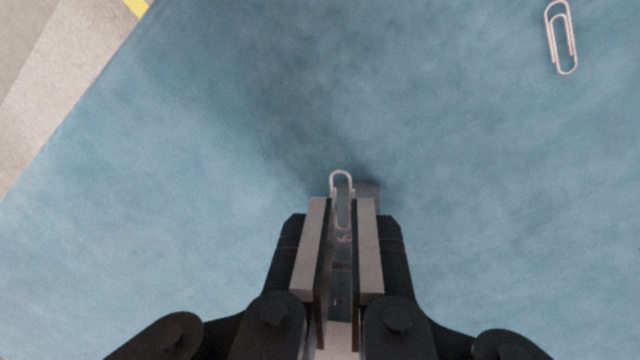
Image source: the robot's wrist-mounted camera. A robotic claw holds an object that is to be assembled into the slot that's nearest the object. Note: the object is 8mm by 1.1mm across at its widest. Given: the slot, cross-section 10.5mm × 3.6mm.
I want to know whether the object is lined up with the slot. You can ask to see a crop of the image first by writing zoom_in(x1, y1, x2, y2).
zoom_in(250, 140, 410, 300)
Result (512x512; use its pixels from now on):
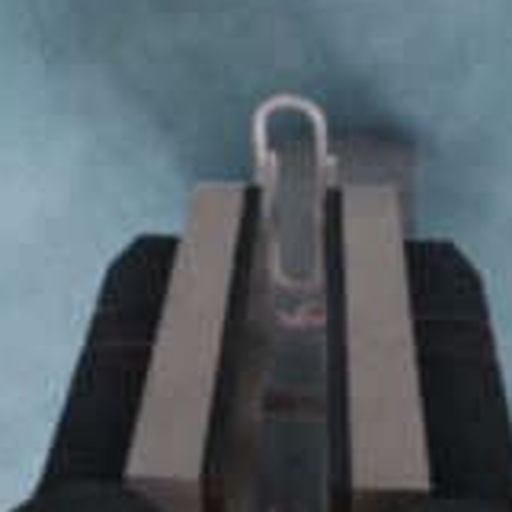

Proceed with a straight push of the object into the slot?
Not yet. Twist the object 4 degrees counterclockwise, as seen from its rear end. Then slide it straight in.

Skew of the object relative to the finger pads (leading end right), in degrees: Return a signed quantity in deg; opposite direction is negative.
0

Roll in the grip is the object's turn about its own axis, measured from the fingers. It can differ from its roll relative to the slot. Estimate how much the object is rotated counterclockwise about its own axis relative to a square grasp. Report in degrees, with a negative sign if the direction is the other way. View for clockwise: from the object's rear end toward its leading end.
-8
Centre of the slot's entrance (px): x=299, y=404
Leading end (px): x=297, y=326
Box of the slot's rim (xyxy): [252, 390, 347, 418]
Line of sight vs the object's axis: 48 degrees
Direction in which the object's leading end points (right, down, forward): [0.05, 0.86, 0.51]
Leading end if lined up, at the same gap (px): x=296, y=330
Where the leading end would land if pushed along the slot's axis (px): x=300, y=399
